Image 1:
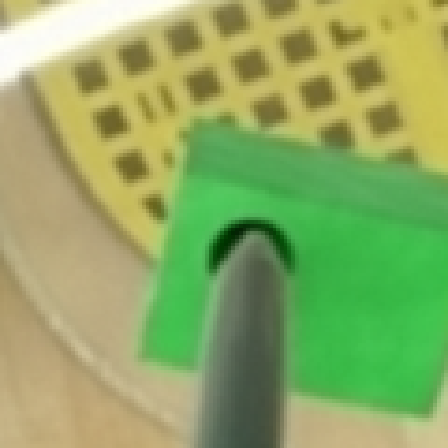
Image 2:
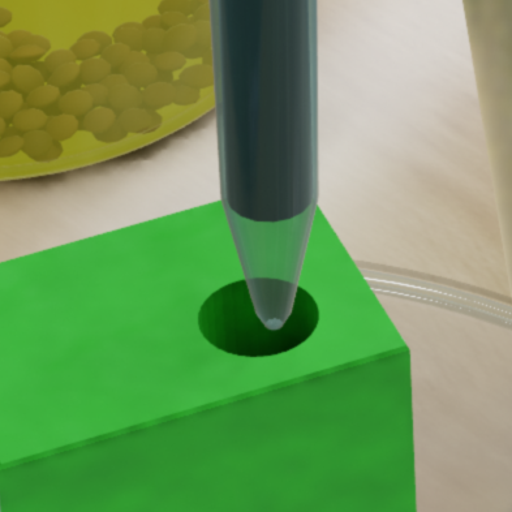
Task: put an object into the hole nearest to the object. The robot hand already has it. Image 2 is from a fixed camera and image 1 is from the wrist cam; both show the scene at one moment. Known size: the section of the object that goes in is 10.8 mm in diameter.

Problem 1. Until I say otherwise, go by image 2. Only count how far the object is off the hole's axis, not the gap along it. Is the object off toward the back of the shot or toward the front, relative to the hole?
Toward the front
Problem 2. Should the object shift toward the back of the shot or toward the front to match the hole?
Toward the back
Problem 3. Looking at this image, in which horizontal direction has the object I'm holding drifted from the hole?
To the right.
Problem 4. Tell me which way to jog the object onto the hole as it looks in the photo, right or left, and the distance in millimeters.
Left, 2 millimeters
